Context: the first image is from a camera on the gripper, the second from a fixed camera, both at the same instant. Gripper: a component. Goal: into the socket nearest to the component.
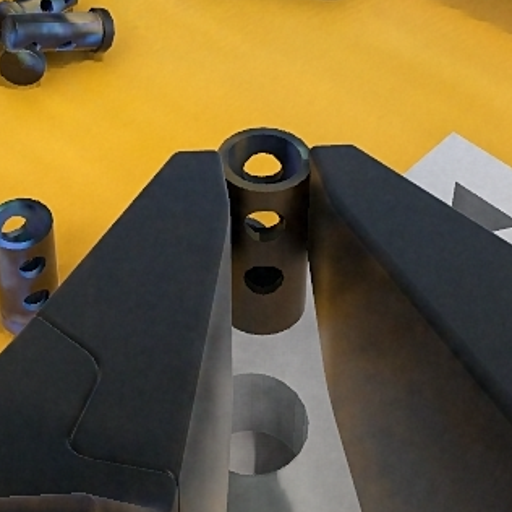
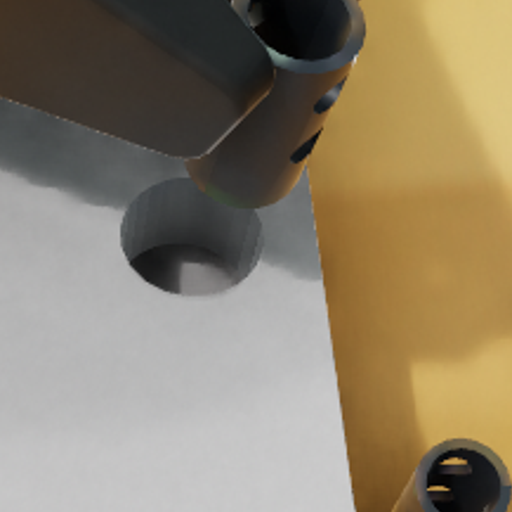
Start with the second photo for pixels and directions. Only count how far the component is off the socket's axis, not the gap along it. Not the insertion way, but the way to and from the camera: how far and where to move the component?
2.2 mm farther from the camera
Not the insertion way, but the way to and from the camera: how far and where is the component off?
2.2 mm too close to the camera
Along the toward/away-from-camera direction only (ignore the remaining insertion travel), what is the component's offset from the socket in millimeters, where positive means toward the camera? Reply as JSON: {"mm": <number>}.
{"mm": 2.2}
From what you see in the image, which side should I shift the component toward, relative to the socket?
The left
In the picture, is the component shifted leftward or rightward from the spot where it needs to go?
It's shifted rightward.
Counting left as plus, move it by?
2.3 mm
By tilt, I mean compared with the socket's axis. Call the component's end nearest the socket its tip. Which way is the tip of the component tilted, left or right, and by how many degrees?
Left, 4.7 degrees
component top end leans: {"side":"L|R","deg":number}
{"side":"R","deg":4.7}
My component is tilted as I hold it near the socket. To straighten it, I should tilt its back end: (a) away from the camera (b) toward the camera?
a
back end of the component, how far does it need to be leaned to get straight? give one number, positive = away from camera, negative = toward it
+2.9°
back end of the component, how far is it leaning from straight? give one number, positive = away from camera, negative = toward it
-2.9°
